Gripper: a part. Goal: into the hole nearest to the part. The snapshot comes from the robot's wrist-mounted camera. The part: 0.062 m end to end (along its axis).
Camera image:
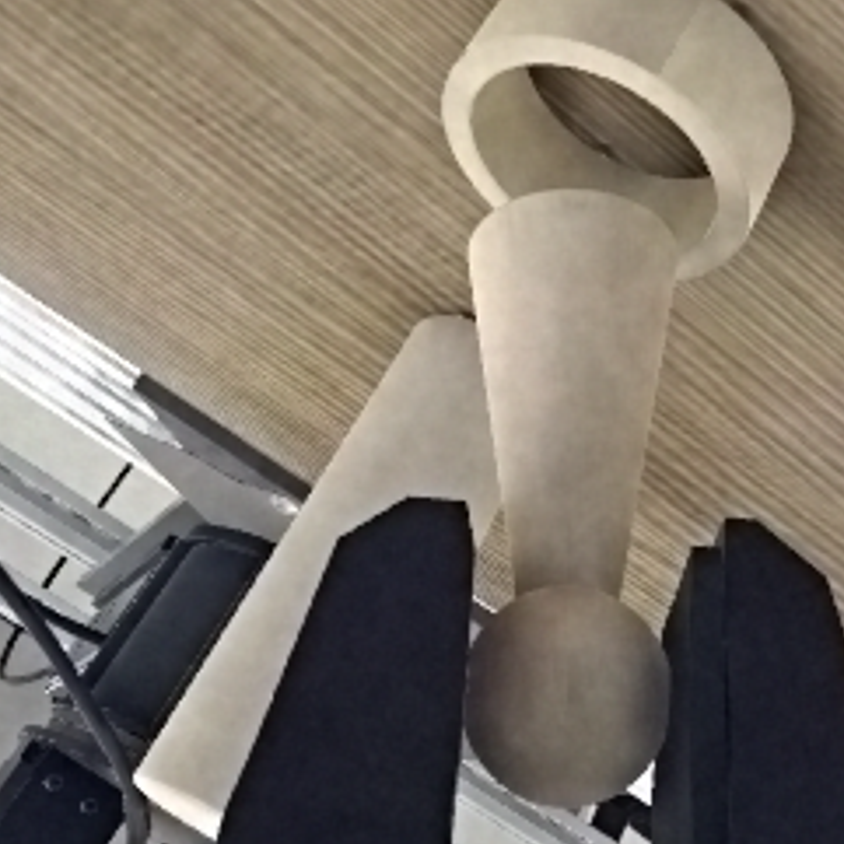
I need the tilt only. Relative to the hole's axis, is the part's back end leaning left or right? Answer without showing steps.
Right
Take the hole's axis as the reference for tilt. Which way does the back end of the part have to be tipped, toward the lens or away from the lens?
Away from the lens
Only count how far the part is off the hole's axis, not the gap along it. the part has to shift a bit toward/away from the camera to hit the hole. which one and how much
away, 2 mm
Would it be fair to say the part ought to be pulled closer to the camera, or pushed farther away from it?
pushed
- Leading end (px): (573, 255)
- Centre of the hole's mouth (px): (590, 170)
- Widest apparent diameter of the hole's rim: 269 px
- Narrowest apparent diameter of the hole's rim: 161 px
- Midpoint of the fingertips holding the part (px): (575, 563)
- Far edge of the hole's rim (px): (553, 235)
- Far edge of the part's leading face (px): (545, 315)
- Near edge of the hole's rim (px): (633, 93)
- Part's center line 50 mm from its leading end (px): (566, 672)
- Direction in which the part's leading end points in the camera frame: [0.01, -0.80, 0.60]
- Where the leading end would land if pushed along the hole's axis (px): (617, 177)
